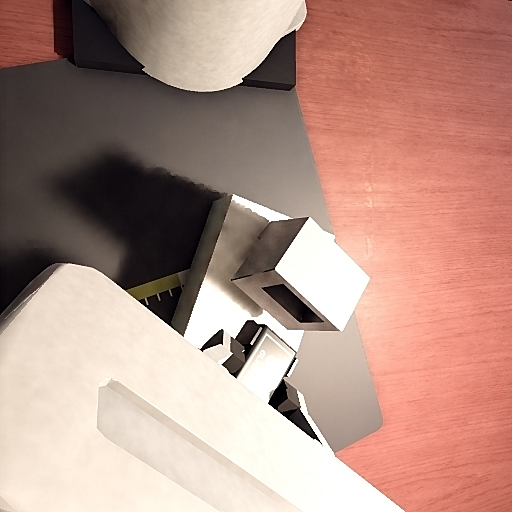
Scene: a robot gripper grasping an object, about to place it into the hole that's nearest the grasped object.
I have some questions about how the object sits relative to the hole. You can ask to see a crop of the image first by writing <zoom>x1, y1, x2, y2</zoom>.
<zoom>200, 240, 370, 410</zoom>
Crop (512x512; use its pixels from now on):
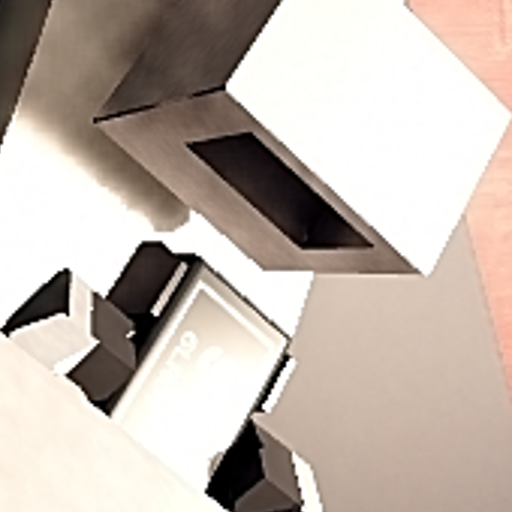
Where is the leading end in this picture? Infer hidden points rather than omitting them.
(221, 288)
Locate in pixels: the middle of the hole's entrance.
(277, 194)
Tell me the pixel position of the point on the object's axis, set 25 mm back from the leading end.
(148, 410)
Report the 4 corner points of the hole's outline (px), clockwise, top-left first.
(183, 143), (250, 131), (376, 248), (300, 249)
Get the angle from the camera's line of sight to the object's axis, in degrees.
72°
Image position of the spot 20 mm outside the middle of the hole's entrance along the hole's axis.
(223, 282)
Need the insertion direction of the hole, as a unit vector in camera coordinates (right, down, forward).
[0.53, -0.74, 0.42]
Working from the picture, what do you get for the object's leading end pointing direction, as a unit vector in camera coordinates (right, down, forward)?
[0.52, -0.73, 0.44]
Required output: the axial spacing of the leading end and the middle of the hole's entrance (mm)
21.1 mm
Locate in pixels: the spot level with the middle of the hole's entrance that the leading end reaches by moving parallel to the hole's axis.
(278, 196)
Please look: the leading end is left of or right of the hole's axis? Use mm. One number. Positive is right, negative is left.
0.3
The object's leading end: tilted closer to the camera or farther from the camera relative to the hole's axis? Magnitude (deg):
farther, 1°
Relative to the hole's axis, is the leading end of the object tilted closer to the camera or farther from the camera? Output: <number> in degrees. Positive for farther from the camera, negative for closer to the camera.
1
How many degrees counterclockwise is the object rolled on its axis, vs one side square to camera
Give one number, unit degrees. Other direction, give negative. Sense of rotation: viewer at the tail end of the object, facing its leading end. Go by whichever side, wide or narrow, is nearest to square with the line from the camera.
-29
